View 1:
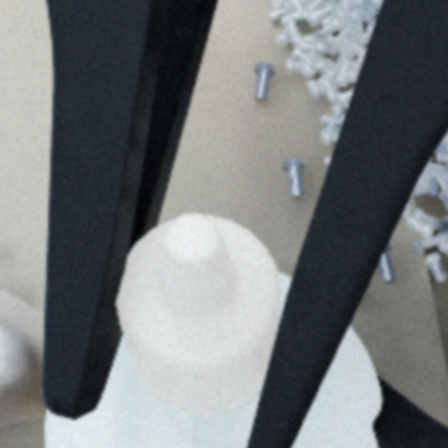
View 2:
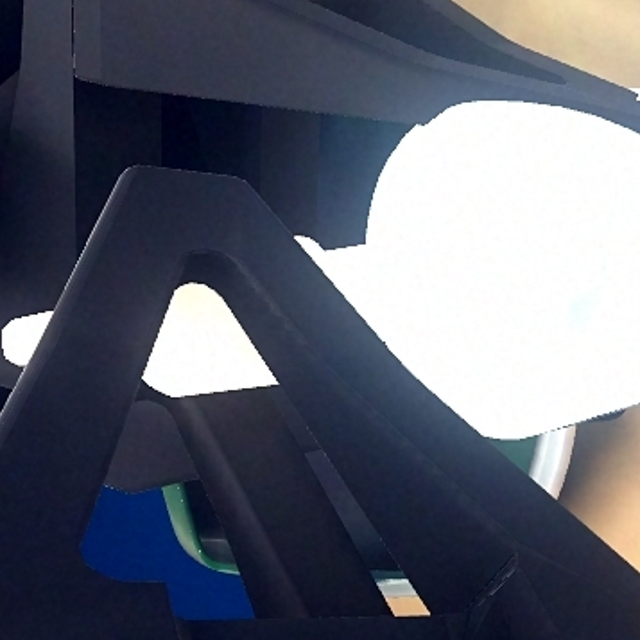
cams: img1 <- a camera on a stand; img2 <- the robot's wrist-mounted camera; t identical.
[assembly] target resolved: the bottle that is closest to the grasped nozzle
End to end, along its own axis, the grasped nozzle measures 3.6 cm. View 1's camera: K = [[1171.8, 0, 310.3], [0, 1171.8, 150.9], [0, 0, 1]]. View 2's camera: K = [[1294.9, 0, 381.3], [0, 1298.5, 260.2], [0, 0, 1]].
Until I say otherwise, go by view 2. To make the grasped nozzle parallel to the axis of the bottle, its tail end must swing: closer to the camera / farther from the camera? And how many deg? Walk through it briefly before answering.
If it were straight, the grasped nozzle would be seen about 57° from end-on
It's seen about 61° from end-on
Its tail end leans 61 - 57 = 4° farther from the camera, so its leading end points closer to the camera
Answer: closer, 4°
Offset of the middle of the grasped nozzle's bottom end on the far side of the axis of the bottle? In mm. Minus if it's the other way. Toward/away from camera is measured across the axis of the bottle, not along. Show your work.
View 2: leading end at (306, 307), bottle at (319, 303)
View 1: leading end at (203, 336), bottle at (217, 362)
Let g be the gap along the axis, d the offset away from view 2's camera, and s the offset downward in view 2
s ≈ 0.2 mm
In view 2 it looks 1.6 mm out along the axis: 0.83 g + 0.55 d = 1.6
In view 1 it looks 2.9 mm out along the axis: 0.29 g - 0.72 d + 0.63 s = 2.9
Solving: g = 3.5 mm, d = -2.4 mm
Answer: -2.4
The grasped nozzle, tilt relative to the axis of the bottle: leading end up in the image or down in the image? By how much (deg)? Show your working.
Leading end at (306, 307)
30 mm back along its center line: (61, 337)
If it were straight, that would be at (72, 353)
The difference has a component of 17.6 px up in the image
At about 9.44 px/mm, that's 17.6 / 9.44 = 1.9 mm
Its tail end leans asin(1.9 / 30) = 4° that way, so its leading end points down in the image
Answer: down, 4°
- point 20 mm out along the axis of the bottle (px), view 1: (217, 304)
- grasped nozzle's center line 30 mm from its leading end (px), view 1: (201, 265)
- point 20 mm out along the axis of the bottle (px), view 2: (174, 331)
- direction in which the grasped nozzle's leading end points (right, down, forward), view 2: [0.84, -0.09, 0.53]
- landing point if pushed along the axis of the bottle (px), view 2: (330, 303)
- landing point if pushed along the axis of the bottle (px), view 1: (204, 346)
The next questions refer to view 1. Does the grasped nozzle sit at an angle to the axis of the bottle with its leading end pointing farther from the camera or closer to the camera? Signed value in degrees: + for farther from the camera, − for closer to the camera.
6
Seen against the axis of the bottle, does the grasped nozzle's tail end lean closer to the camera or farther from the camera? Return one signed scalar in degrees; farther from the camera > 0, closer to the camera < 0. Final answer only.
-6
